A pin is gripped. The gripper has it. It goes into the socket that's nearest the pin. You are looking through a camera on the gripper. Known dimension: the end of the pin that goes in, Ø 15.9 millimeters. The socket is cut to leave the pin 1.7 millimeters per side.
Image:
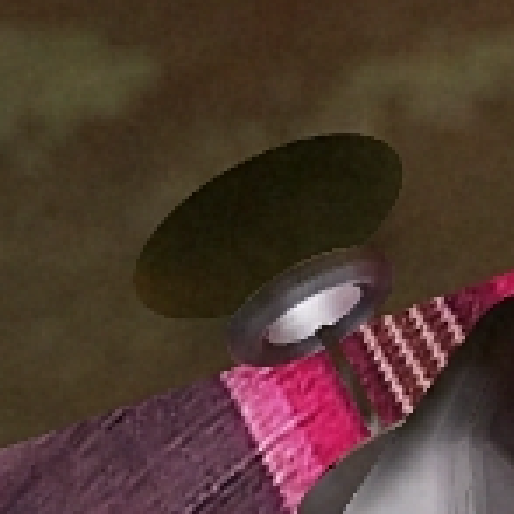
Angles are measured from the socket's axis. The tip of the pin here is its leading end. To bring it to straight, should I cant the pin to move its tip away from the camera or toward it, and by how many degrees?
Tip away from the camera, 7°
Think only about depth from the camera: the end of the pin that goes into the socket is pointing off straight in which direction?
Toward the camera
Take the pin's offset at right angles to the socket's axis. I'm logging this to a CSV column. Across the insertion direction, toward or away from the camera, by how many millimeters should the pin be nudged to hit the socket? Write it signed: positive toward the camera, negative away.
8.1
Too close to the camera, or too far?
Too far.
